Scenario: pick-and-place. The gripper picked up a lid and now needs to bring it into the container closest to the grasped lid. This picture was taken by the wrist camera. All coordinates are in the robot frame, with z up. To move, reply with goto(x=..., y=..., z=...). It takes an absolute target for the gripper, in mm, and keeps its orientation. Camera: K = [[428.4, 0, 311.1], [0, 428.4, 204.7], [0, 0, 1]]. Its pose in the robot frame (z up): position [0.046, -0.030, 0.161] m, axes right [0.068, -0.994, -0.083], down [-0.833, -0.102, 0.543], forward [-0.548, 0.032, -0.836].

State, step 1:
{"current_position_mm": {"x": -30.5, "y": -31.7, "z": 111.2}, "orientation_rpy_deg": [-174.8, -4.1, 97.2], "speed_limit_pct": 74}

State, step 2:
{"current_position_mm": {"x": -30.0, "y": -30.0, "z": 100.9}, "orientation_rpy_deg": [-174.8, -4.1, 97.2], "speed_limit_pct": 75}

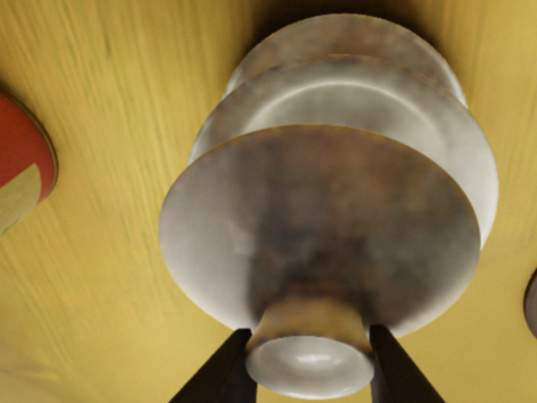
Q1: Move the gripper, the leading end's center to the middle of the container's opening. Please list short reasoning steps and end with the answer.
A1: Now at {"x": -30.0, "y": -30.0, "z": 100.9}
Move by {"x": -1.5, "y": -4.6, "z": -22.3}
x: -30.0 - 1.5 = -31.5
y: -30.0 - 4.6 = -34.6
z: 100.9 - 22.3 = 78.6
Final answer: goto(x=-31.5, y=-34.6, z=78.6)
